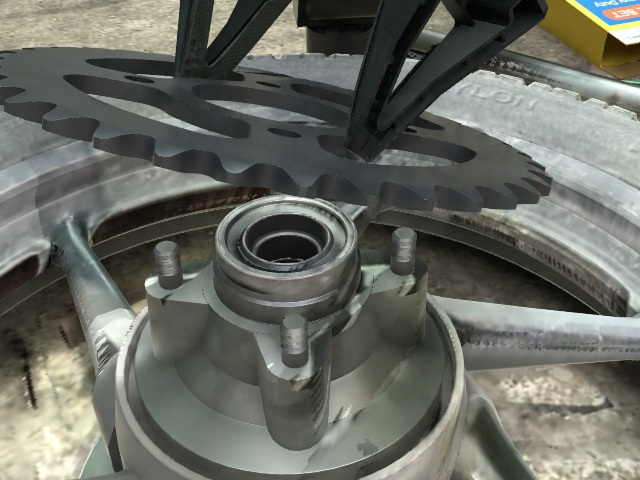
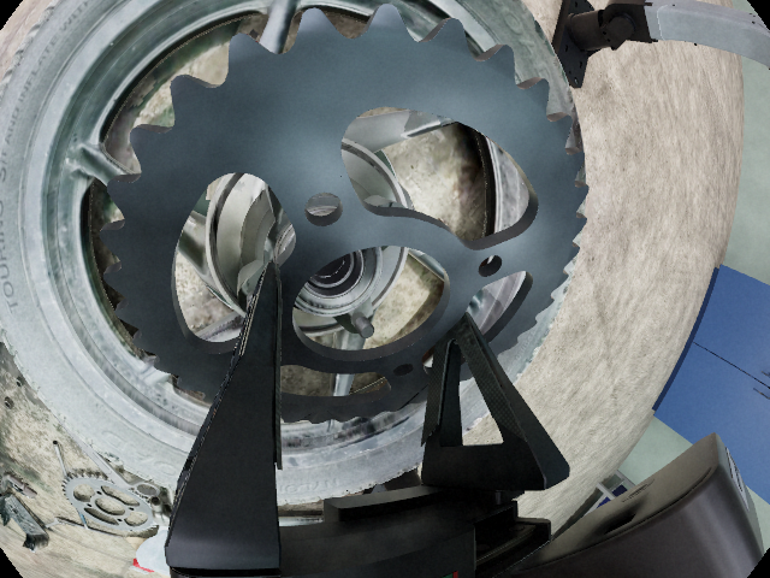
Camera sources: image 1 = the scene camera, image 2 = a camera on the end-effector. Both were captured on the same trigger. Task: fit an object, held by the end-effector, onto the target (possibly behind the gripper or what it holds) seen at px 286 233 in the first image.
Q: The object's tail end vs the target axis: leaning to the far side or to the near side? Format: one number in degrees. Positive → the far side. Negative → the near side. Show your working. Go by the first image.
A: If it were straight, the object would be seen about 62° from end-on
It's seen about 80° from end-on
Its tail end leans 80 - 62 = 18° to the far side, so its leading end points to the near side
Answer: 18
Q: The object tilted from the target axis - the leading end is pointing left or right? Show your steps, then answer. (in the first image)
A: Leading end at (272, 121)
10 mm back along its center line: (277, 93)
If it were straight, that would be at (270, 95)
The difference has a component of 6.6 px right
At about 2.92 px/mm, that's 6.6 / 2.92 = 2.3 mm
Its tail end leans asin(2.3 / 10) = 13° that way, so its leading end points left
Answer: Left
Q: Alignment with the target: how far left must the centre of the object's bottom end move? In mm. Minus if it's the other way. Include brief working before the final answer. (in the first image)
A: Leading end at (272, 121), target at (286, 233)
Gap along the axis ≈ 48.6 mm
Pushed straight on, it lands at (277, 233)
Its miss has a component of 8.7 px left
Scale that way ≈ 2.59 px/mm
Offset = 8.7 / 2.59 = 3.4 mm
Answer: -3.4
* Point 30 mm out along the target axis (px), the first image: (283, 167)
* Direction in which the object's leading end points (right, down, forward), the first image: [-0.20, 0.93, 0.31]
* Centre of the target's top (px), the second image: (333, 267)
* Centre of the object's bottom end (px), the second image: (370, 301)
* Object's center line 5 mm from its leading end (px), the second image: (374, 311)
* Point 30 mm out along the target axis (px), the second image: (349, 288)
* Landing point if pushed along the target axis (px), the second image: (339, 265)
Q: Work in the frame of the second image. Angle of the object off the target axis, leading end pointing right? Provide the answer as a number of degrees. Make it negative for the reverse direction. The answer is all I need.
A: 6
